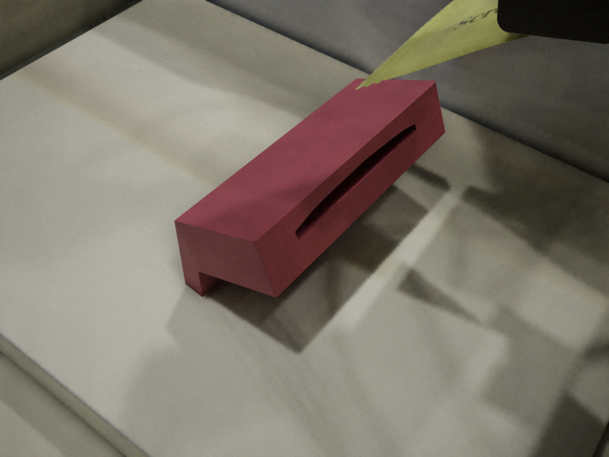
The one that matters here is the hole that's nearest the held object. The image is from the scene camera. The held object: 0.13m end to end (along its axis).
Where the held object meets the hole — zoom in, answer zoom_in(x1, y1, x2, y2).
zoom_in(220, 0, 560, 340)
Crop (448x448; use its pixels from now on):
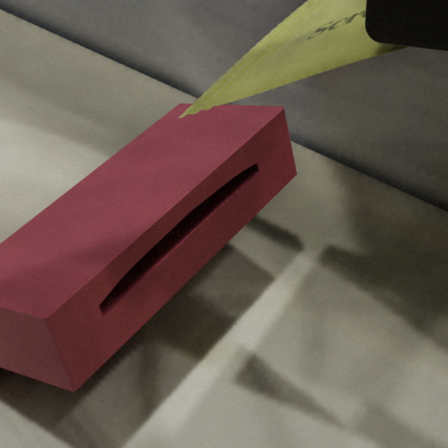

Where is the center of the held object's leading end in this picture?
[249, 51]

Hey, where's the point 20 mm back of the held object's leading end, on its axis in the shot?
[336, 25]

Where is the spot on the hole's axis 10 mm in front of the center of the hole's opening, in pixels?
[220, 234]

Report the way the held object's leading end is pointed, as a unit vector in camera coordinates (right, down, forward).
[-0.71, 0.05, 0.71]

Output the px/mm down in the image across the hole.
4.4

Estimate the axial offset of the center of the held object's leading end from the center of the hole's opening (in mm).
16 mm

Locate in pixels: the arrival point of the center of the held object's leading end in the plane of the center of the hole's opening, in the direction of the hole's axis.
[189, 52]

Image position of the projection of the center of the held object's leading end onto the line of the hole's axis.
[241, 237]

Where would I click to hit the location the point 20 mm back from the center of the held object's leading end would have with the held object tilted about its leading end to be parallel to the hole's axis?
[338, 49]

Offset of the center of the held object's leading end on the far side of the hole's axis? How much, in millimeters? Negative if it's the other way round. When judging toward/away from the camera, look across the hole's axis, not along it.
-3

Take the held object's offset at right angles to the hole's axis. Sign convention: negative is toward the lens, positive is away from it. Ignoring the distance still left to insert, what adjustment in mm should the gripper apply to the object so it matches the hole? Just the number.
3

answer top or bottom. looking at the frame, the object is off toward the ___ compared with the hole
top

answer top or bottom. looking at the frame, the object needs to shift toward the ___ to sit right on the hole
bottom

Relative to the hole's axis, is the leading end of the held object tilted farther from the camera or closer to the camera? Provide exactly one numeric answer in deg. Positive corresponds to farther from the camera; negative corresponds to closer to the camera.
2

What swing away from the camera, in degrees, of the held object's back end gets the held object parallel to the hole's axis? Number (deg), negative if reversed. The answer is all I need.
2

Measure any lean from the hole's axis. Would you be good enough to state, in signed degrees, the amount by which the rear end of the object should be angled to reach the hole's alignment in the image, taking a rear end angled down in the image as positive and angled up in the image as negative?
+13°

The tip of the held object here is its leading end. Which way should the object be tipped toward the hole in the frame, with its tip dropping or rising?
rising
